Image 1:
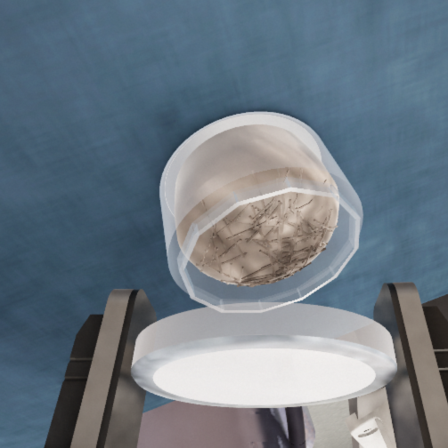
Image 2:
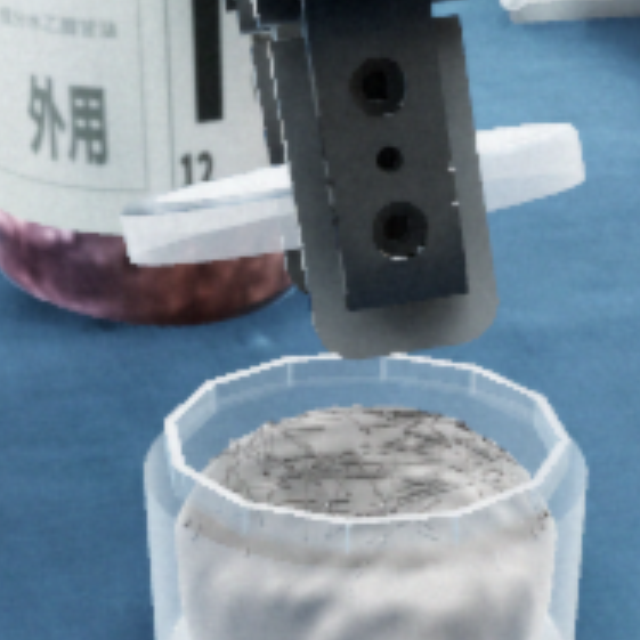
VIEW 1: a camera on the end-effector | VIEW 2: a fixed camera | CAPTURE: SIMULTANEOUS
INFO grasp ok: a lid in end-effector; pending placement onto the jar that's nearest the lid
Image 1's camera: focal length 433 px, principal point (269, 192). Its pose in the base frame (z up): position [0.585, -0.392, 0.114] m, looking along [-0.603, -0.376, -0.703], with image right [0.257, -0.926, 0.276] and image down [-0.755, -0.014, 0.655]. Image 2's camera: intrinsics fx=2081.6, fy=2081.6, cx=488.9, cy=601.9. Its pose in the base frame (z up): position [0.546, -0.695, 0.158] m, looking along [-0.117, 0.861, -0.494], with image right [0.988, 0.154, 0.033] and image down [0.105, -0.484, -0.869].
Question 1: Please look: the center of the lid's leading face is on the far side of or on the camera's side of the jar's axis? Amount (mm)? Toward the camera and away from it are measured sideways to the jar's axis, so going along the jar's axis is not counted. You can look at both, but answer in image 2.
far side, 10 mm
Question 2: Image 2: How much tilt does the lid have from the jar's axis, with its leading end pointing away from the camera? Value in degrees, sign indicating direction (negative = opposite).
-15
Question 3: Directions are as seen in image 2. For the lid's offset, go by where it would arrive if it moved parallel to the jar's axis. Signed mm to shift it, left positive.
-1 mm
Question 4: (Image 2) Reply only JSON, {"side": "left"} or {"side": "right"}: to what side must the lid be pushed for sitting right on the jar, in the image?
{"side": "right"}
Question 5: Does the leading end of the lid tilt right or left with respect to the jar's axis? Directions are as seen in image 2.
right
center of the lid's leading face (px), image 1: (264, 351)
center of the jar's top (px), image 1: (274, 258)
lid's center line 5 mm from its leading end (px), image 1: (264, 373)
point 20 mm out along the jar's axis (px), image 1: (296, 316)
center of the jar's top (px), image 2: (367, 430)
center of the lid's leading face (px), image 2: (357, 217)
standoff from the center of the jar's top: 27 mm
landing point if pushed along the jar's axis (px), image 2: (357, 399)
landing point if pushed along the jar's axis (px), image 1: (239, 267)
